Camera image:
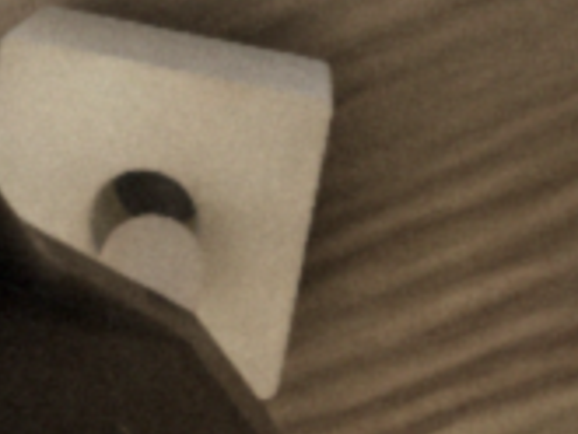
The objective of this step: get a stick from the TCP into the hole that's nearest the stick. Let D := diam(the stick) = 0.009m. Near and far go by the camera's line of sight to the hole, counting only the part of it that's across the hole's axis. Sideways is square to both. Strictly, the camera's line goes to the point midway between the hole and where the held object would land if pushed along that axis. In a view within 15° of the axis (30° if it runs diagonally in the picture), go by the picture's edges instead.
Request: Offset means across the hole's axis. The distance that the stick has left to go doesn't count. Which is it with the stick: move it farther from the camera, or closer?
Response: Move it closer to the camera, 2.2 mm.

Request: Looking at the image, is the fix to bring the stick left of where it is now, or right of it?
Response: The fix is to bring it left.

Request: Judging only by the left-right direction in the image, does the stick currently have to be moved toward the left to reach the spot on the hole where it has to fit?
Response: Yes

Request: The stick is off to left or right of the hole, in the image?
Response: Right
